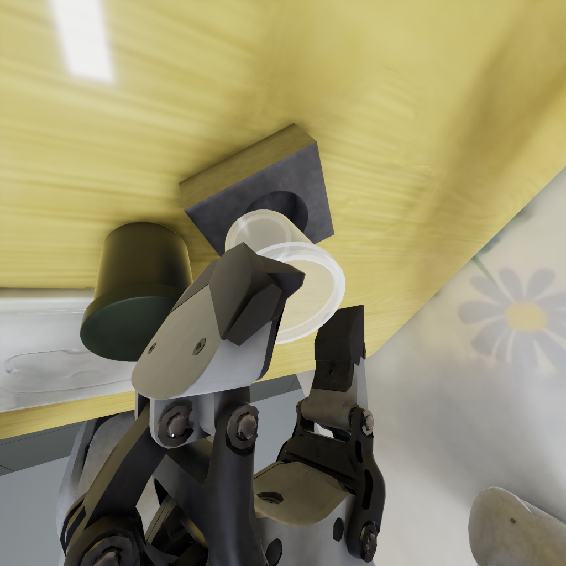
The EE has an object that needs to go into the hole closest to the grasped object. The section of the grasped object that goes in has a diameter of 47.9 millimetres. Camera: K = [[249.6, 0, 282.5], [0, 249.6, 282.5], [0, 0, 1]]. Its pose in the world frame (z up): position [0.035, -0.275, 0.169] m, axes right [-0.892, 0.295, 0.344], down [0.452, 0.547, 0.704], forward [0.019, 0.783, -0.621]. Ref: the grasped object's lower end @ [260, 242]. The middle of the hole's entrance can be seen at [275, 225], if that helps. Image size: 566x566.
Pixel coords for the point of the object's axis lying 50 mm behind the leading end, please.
[283, 294]
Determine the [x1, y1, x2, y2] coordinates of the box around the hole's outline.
[239, 190, 308, 253]
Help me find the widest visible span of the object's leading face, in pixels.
70 px
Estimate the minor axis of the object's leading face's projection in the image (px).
60 px
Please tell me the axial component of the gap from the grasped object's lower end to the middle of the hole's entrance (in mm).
14.9 mm
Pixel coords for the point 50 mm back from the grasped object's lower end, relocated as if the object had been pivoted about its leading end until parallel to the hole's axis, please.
[289, 302]
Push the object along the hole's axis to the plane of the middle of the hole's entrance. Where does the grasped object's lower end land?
[254, 228]
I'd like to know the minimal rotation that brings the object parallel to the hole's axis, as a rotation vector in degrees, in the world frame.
[-8, -1, 0]
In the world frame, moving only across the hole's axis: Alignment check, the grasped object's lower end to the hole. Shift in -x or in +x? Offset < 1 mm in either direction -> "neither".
-x
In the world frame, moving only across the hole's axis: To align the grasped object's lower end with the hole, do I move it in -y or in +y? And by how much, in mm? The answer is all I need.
+y, 5.4 mm
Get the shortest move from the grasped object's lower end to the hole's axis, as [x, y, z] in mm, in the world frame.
[-13.5, 5.4, 0.0]
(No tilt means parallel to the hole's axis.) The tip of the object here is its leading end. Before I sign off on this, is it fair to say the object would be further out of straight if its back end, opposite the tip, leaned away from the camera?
No
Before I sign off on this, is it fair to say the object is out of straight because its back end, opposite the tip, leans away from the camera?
No
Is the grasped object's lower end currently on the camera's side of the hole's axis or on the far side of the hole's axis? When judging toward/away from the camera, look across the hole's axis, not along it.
Camera's side
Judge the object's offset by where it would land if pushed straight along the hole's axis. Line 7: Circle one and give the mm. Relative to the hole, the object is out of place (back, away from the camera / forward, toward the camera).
Forward, toward the camera, 5.8 mm
